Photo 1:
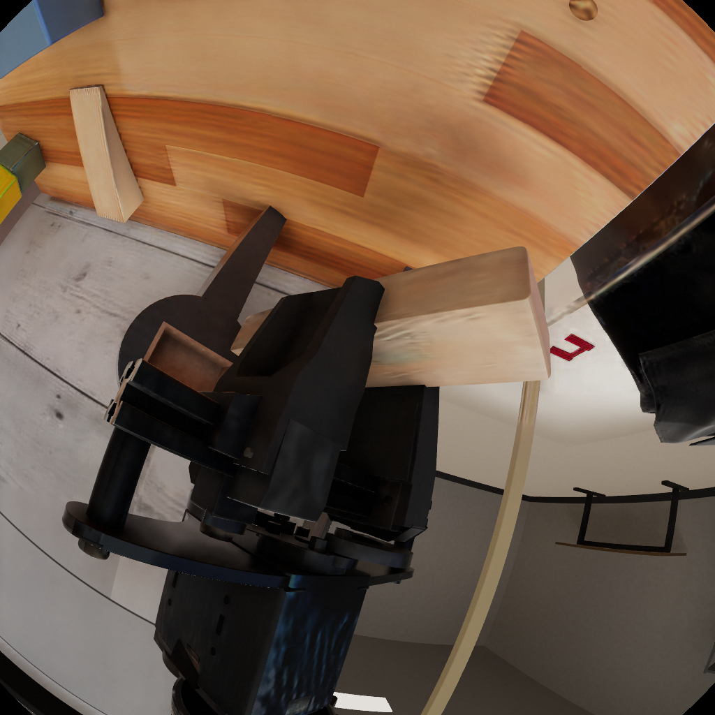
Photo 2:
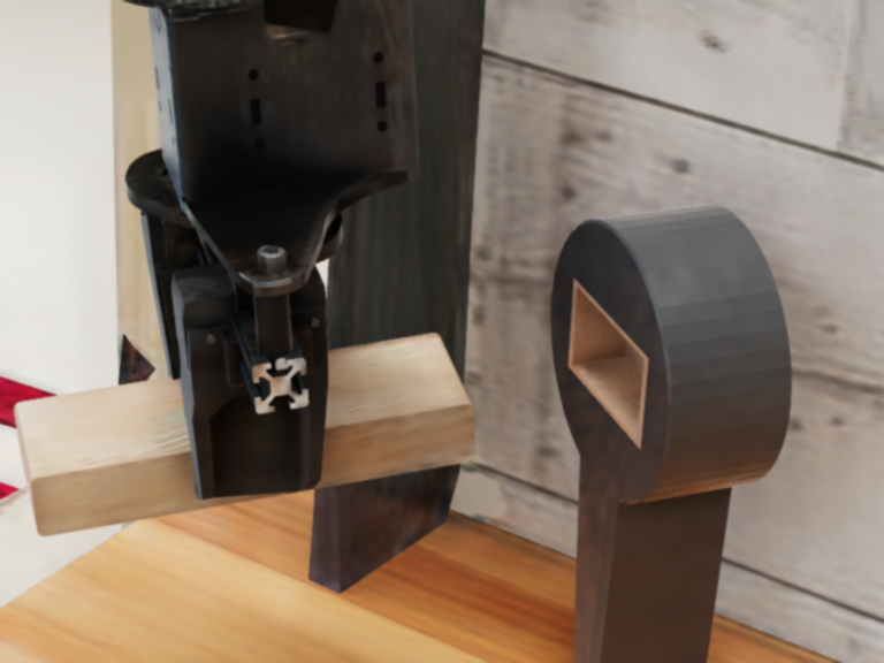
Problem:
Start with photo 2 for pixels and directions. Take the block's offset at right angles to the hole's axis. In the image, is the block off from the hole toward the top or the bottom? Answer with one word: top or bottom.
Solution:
bottom
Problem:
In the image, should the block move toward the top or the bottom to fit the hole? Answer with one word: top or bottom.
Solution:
top
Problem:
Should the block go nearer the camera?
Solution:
Yes
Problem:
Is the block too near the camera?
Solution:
No
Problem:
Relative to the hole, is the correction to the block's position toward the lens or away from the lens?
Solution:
Toward the lens
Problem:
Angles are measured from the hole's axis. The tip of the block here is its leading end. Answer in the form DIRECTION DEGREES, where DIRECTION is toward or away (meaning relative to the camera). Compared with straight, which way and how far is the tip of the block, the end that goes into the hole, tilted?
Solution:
toward 9
